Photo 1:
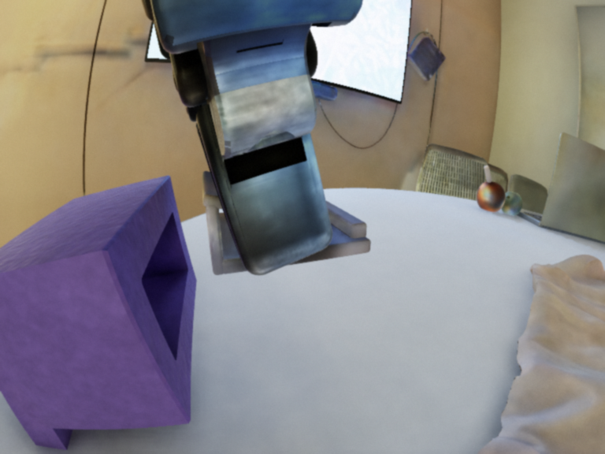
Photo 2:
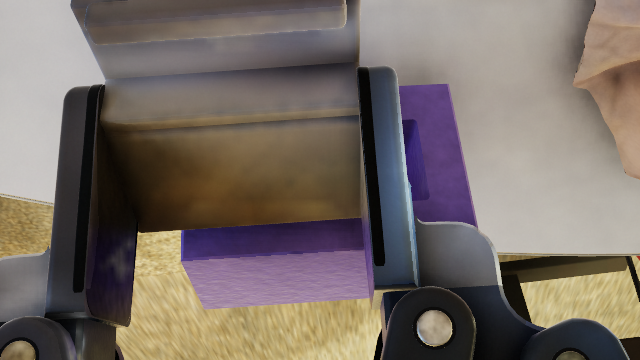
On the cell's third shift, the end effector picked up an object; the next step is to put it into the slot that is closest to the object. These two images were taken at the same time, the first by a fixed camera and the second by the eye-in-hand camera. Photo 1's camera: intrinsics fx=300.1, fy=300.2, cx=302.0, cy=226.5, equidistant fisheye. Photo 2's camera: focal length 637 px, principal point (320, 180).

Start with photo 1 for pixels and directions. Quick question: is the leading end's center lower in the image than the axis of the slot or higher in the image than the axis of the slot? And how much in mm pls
Higher, 14 mm
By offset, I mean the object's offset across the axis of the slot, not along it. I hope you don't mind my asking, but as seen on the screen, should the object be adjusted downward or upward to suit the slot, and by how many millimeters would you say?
Downward, 14 mm
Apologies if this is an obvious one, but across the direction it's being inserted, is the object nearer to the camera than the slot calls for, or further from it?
further
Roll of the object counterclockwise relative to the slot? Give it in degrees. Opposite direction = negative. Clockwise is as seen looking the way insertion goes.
-1.1
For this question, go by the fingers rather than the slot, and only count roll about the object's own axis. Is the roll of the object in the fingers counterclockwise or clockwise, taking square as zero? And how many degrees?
Counterclockwise, 0.6°
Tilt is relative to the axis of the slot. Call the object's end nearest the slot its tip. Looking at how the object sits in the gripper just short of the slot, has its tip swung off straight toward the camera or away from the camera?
Its tip has swung 5.5° toward the camera.
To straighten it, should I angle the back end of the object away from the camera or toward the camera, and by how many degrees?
Toward the camera, 5.5 degrees
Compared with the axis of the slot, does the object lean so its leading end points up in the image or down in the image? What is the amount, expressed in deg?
Up, 4.7°
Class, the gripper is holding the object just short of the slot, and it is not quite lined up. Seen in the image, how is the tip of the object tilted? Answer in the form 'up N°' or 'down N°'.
up 4.7°
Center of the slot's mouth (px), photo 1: (171, 273)
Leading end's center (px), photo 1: (204, 213)
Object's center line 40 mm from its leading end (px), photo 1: (332, 201)
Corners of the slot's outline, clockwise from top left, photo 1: (172, 211), (188, 269), (176, 362), (140, 280)
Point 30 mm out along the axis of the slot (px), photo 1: (285, 249)
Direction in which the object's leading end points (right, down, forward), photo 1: [-0.95, 0.11, -0.30]
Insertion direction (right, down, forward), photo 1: [-0.96, 0.19, -0.21]
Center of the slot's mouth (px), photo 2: (325, 163)
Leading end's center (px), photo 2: (251, 183)
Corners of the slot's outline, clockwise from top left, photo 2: (224, 128), (416, 119), (430, 199), (225, 212)
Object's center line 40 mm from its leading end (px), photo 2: (216, 36)
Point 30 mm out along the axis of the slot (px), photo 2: (331, 84)
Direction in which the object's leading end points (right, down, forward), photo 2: [0.04, 0.54, 0.84]
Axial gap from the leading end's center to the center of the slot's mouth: 10 mm
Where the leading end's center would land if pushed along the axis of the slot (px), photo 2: (254, 205)
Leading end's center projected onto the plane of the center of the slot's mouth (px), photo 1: (170, 220)
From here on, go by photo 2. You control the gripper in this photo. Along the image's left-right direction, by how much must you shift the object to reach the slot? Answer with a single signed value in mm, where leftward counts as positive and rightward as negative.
-15 mm
